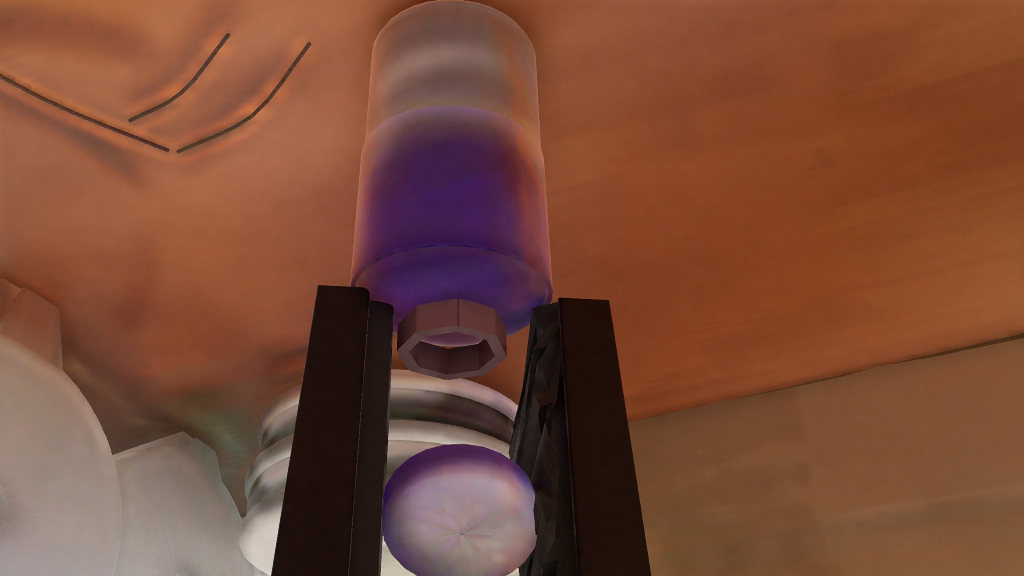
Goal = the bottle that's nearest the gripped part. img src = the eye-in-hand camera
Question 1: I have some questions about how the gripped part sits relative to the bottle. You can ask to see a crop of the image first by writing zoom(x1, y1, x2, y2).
zoom(370, 186, 760, 576)
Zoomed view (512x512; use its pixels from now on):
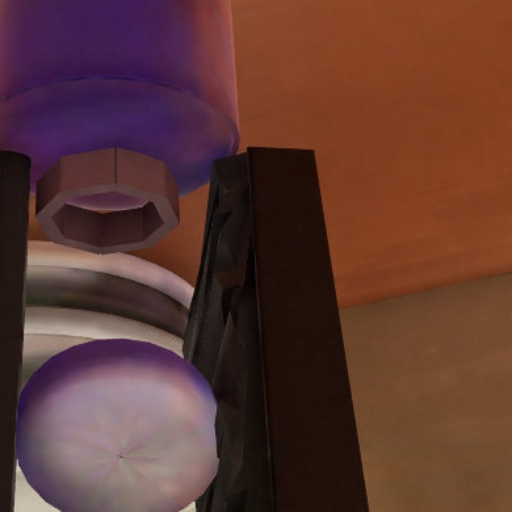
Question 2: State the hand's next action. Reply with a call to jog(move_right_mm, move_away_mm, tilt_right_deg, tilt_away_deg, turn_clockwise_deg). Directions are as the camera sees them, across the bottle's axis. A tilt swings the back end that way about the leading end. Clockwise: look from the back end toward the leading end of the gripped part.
jog(-1.0, -3.4, -1, 32, 0)
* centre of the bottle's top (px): [107, 220]
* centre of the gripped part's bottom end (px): [117, 408]
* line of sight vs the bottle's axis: 60°
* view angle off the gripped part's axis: 35°
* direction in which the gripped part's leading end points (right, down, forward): [-0.07, -0.41, 0.91]
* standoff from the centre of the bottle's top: 0.0175 m
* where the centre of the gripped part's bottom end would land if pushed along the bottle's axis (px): [117, 237]
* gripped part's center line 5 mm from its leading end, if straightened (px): [117, 462]
